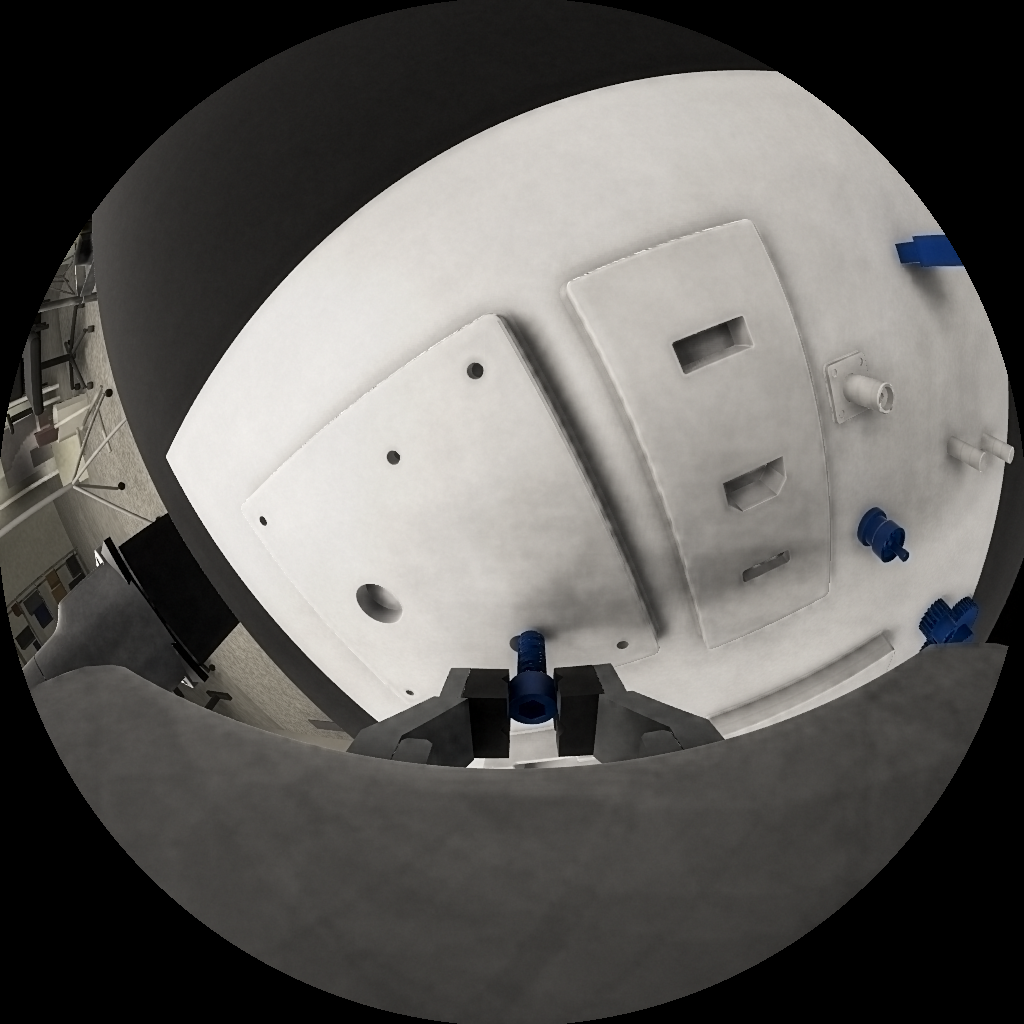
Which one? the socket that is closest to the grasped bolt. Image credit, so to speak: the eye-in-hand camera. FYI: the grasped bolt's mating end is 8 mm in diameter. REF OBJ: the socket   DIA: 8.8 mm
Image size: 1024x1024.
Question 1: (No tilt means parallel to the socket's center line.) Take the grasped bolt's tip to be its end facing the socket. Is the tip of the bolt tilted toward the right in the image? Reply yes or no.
no

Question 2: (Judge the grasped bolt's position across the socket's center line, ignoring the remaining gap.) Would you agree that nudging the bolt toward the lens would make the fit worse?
Yes

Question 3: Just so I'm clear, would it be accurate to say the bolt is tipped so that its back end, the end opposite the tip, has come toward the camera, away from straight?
Yes

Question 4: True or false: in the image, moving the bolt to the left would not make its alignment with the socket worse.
True

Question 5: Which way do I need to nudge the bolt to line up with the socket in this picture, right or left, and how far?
Left, 2.2 mm
